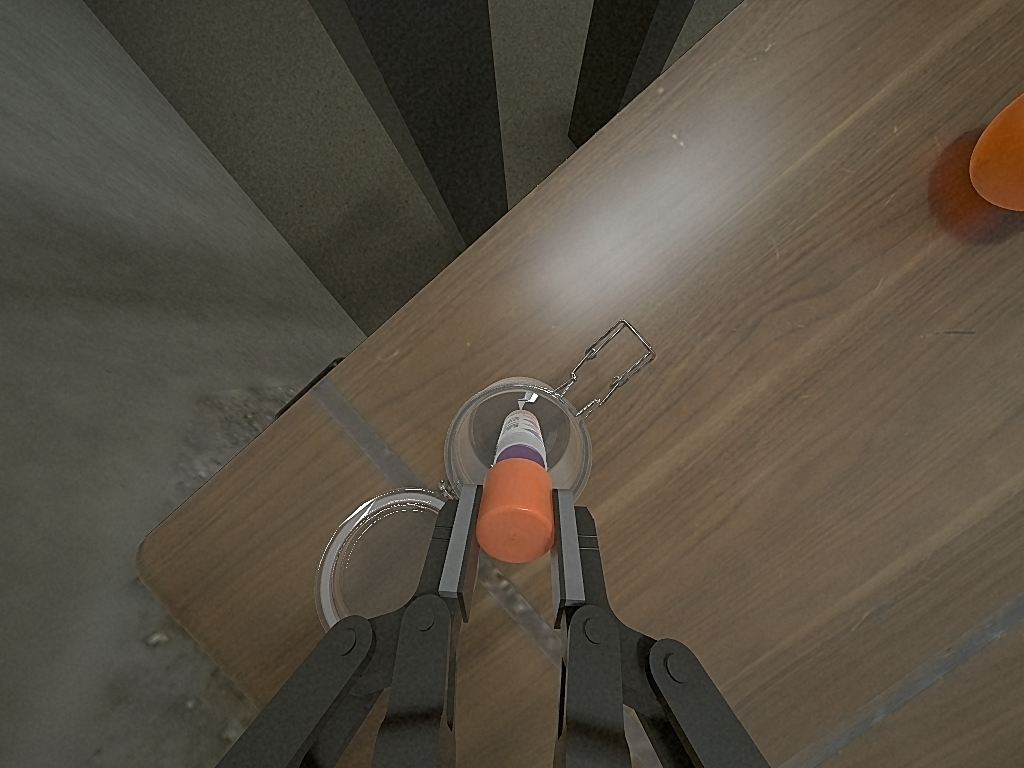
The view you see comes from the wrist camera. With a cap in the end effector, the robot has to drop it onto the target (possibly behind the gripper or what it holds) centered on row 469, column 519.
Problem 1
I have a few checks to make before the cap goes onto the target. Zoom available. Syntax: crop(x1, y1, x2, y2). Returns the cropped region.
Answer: crop(430, 400, 590, 560)
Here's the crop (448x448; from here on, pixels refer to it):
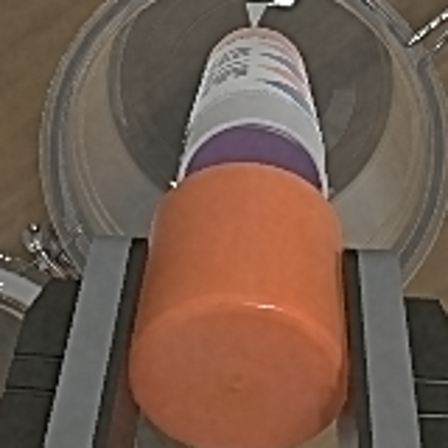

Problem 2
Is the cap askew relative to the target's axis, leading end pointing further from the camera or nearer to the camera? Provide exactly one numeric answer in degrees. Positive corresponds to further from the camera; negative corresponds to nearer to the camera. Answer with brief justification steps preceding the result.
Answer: If it were straight, the cap would be seen about 21° from end-on
It's seen about 43° from end-on
Its rear end leans 43 - 21 = 22° further from the camera, so its leading end points nearer to the camera
Answer: -22

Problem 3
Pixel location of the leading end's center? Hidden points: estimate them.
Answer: [246, 238]

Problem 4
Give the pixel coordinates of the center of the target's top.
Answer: [251, 194]

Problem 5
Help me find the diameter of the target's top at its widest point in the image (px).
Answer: 153

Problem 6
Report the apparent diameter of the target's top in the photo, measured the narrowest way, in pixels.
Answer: 148

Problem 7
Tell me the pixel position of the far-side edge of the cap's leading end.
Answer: [244, 308]

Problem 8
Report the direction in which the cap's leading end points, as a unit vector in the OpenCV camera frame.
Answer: [0.06, -0.43, 0.90]

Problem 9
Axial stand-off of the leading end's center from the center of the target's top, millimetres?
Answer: 18.9 mm

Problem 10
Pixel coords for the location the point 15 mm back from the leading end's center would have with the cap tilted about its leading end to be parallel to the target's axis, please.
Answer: [244, 282]

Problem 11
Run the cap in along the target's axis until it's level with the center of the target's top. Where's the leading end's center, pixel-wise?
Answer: [248, 194]

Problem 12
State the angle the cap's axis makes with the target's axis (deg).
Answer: 22
